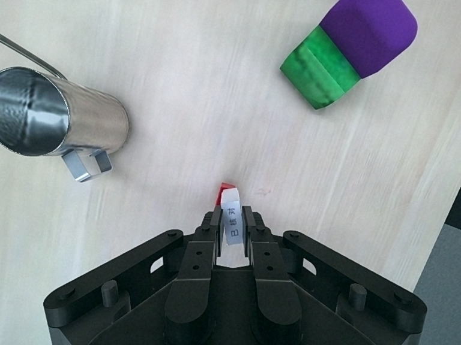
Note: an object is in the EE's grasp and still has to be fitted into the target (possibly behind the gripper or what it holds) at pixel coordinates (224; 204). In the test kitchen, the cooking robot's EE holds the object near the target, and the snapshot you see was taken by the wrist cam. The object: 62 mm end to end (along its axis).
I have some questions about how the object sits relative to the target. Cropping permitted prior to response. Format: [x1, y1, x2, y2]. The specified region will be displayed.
[170, 160, 270, 260]
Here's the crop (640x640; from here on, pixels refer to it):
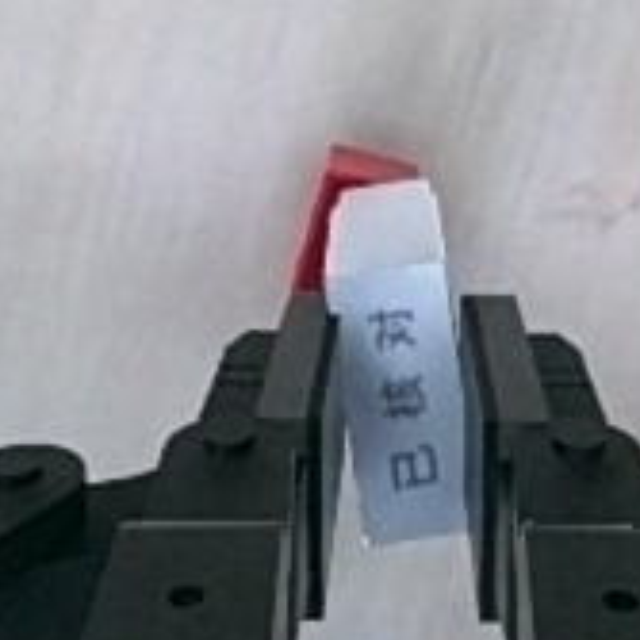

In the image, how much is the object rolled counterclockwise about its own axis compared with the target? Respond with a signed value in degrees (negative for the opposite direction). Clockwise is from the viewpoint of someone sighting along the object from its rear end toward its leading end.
25

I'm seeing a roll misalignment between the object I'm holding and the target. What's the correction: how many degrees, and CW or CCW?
25° CW

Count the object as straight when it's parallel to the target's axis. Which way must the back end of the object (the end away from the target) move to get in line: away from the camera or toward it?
Away from the camera

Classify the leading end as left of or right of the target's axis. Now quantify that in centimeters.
right, 0.89 cm

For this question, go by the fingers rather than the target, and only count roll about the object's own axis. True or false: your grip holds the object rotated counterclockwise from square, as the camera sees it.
True

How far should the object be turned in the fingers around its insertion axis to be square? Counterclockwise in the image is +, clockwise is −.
-9°

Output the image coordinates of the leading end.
(399, 283)

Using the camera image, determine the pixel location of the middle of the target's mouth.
(346, 282)

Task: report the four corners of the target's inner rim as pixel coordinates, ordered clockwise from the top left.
(330, 174), (419, 199), (362, 388), (275, 364)

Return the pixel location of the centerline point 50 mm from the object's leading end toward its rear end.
(402, 375)

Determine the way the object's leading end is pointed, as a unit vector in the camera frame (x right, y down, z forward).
[0.00, -0.07, 1.00]

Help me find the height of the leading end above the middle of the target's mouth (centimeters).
0.25 cm

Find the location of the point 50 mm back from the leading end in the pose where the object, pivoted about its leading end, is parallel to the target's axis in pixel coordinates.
(405, 409)

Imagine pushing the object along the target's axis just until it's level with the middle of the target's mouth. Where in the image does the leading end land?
(398, 279)
